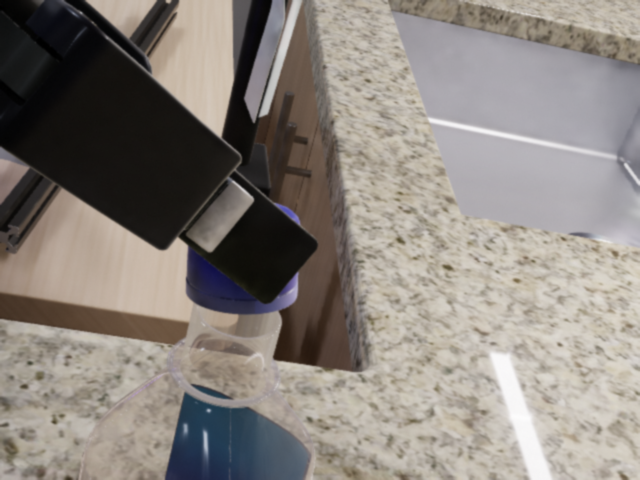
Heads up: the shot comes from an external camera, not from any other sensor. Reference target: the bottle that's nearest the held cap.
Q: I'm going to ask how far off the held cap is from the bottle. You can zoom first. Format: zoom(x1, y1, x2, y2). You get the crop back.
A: zoom(130, 200, 330, 400)
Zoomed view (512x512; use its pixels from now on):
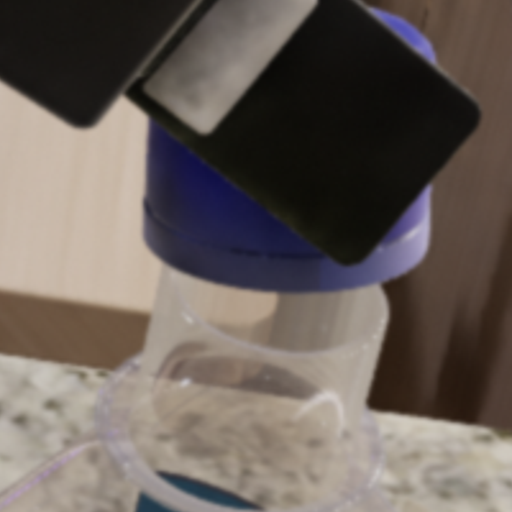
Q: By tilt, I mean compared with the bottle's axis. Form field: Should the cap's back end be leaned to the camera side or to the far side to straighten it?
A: The back end should be leaned 10° to the camera side.
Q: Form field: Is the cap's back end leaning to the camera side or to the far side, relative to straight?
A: The back end leans 10° to the far side.
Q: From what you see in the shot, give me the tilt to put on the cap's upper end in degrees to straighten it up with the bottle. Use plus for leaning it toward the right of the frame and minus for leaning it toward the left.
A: 10°
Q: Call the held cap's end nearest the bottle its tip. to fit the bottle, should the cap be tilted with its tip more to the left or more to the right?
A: left
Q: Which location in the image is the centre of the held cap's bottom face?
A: (285, 238)
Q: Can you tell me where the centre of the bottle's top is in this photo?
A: (275, 291)
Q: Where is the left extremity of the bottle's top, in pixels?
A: (160, 264)
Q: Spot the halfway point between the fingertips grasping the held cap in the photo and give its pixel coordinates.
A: (344, 125)
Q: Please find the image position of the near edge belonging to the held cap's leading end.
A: (267, 293)
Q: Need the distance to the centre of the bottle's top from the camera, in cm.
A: 30.1 cm
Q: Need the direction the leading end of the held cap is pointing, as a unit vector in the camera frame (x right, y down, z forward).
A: [-0.07, 0.94, 0.33]
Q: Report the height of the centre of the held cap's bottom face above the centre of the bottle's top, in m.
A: 0.0069 m
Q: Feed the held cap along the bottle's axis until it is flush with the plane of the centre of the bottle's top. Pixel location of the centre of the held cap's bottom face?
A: (272, 290)
